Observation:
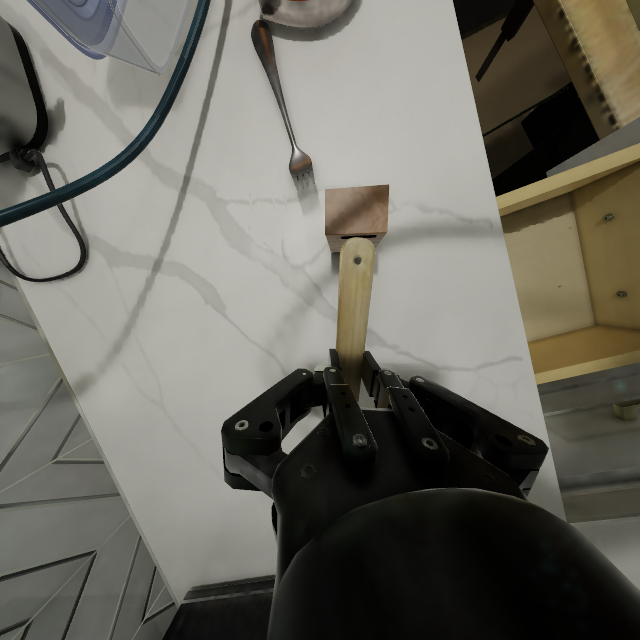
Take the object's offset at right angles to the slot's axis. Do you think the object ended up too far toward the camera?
Yes
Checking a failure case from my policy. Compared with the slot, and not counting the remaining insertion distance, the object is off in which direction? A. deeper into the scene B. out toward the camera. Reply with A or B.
B
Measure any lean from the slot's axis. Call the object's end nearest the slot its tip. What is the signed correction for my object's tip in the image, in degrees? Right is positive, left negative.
-4°
